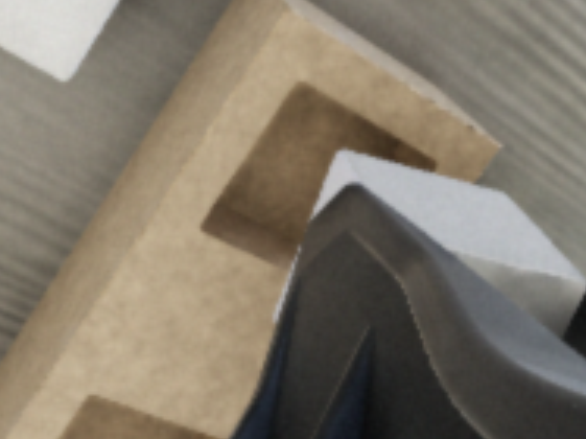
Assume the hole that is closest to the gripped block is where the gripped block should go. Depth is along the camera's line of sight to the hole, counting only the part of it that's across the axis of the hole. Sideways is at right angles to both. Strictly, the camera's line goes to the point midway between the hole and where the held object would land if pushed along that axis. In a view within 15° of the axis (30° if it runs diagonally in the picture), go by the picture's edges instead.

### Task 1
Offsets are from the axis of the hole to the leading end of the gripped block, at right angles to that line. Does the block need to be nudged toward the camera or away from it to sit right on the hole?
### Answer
Toward it

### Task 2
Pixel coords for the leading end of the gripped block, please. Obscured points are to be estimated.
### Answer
(391, 255)

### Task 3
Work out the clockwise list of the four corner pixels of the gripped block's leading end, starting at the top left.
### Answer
(337, 144), (508, 193), (437, 351), (271, 319)

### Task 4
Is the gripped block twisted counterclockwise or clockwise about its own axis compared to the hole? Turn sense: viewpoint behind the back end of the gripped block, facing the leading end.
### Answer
Counterclockwise

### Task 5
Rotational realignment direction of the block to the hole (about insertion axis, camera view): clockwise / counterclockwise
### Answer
clockwise

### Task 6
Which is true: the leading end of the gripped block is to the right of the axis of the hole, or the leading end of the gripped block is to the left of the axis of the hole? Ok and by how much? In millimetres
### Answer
4.7 mm right

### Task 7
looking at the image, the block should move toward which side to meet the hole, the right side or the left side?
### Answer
the left side

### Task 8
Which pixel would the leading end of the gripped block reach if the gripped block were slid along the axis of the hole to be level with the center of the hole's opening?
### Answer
(361, 208)

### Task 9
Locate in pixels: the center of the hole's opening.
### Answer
(322, 195)

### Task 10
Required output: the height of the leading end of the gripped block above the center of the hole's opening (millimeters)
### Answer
17.9
